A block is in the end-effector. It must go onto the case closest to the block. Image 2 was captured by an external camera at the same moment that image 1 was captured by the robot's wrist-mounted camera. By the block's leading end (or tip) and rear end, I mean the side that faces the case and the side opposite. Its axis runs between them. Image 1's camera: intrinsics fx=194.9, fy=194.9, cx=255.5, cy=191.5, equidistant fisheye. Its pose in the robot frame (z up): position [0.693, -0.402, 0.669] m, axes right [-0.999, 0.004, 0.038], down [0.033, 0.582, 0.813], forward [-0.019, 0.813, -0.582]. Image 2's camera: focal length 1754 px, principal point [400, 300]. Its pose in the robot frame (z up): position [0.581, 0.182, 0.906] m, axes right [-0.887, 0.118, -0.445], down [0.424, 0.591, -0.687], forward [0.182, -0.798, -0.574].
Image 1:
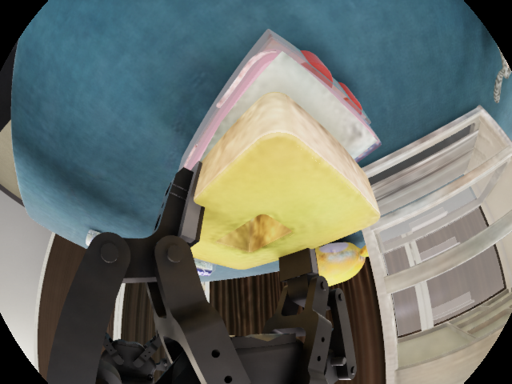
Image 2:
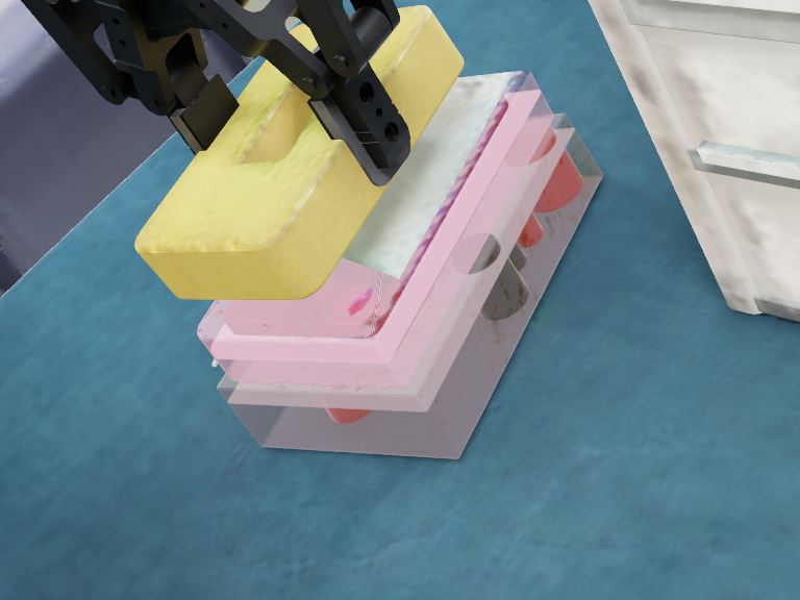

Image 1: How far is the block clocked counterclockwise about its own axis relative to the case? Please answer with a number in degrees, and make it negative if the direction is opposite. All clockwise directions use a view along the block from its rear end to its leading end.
-4.3

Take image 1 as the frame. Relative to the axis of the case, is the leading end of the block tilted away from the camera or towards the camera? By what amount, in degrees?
away, 1.4°

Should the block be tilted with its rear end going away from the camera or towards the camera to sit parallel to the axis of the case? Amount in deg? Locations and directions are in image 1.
away, 1.4°

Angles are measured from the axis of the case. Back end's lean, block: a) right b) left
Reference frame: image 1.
b

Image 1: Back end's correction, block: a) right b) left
a

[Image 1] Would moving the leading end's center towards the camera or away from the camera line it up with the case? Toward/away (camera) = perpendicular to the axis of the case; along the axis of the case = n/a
away
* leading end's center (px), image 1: [251, 197]
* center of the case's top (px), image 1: [263, 178]
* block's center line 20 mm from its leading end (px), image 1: [249, 231]
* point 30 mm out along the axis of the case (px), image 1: [266, 224]
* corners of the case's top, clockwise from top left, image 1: [278, 45], [383, 145], [256, 231], [170, 206]
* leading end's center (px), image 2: [322, 178]
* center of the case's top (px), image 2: [361, 201]
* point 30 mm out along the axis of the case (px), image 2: [319, 135]
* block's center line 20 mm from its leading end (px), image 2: [289, 135]
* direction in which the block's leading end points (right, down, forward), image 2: [0.51, 0.67, 0.54]
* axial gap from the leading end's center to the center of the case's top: 14.1 mm
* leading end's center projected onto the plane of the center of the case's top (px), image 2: [341, 208]
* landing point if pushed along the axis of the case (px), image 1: [250, 178]

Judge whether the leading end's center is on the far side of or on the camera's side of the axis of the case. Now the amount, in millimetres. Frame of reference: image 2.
far side, 2.6 mm

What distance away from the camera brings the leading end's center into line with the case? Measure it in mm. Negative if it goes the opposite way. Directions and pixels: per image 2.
-2.6
